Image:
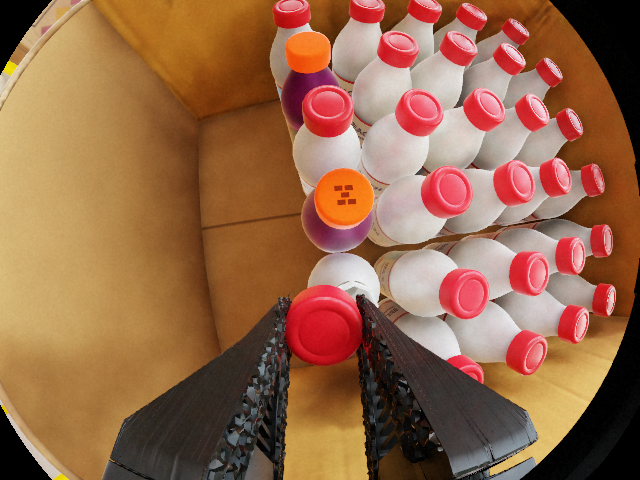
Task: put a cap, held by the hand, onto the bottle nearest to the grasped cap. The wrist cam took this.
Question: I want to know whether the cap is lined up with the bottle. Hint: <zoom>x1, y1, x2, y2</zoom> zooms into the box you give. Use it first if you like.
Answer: <zoom>210, 200, 410, 400</zoom>
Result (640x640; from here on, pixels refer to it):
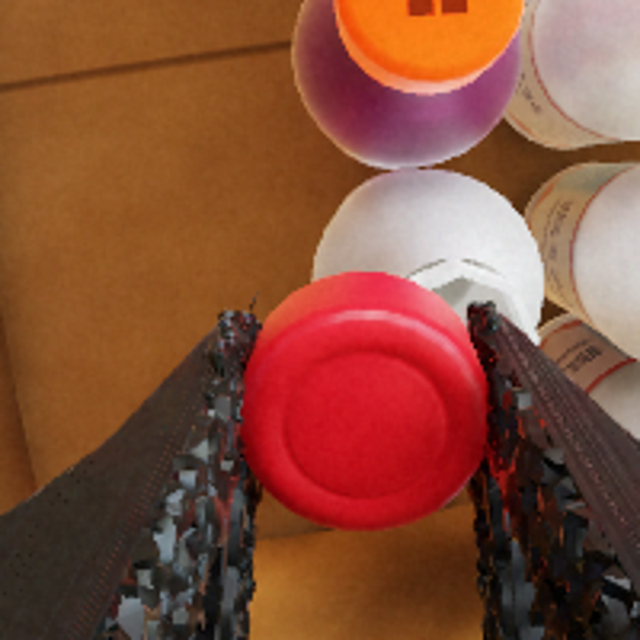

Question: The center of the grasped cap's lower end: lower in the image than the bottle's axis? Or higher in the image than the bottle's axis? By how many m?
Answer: lower, 0.0002 m
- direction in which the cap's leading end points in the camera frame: [0.00, -0.06, 1.00]
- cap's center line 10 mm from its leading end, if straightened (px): (363,405)

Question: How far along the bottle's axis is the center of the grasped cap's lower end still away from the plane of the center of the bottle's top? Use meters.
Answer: Can't tell exactly when looking along the axis: probably 0.0160 to 0.0290 m. A look from the side would settle it.
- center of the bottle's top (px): (461,343)
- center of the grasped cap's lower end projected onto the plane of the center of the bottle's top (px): (363,346)
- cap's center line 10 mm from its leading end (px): (364,414)
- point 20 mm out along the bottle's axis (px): (481,376)

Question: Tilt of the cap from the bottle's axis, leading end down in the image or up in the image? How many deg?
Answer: up, 6 deg
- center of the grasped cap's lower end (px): (363,382)
